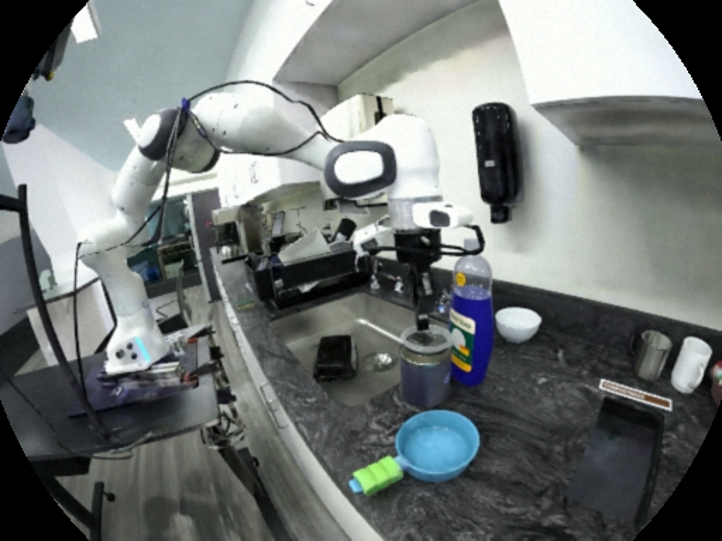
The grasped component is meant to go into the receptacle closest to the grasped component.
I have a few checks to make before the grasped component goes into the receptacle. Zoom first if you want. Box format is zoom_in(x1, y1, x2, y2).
zoom_in(340, 270, 490, 420)
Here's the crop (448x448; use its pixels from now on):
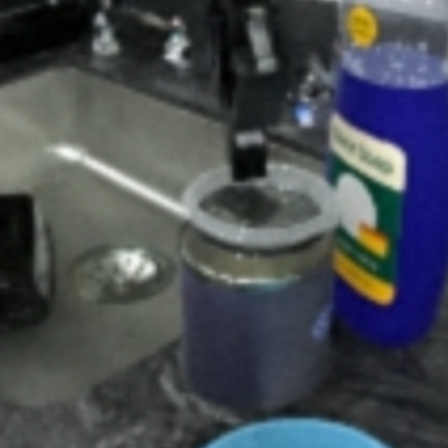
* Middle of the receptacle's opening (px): x=257, y=234
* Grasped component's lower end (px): x=260, y=223
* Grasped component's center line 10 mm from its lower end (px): x=261, y=208
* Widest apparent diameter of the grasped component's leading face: 137 px
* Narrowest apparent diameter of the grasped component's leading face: 68 px
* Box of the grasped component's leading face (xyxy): [192, 192, 328, 260]
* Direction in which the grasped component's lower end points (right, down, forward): [0.05, 0.97, 0.24]
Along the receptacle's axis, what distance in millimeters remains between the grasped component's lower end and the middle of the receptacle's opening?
Can't tell exactly from this far: probably 0 to 34 mm. A closer look would settle it.
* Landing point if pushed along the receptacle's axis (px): x=260, y=228
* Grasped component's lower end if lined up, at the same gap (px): x=257, y=230
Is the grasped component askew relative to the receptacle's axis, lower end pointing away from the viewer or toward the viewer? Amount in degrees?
Toward, 2 degrees
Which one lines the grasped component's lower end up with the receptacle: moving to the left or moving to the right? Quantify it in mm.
Unclear from this view: probably between 8.0 mm left and 3.0 mm right. I'd look again from closer, or from another side.
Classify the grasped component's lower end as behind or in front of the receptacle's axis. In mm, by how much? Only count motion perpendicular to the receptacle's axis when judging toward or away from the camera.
Can't tell exactly from this view: probably between 3.0 mm in front and 15.0 mm behind. I'd look again from closer, or from another side.
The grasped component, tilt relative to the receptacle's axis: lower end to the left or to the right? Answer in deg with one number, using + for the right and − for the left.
-3
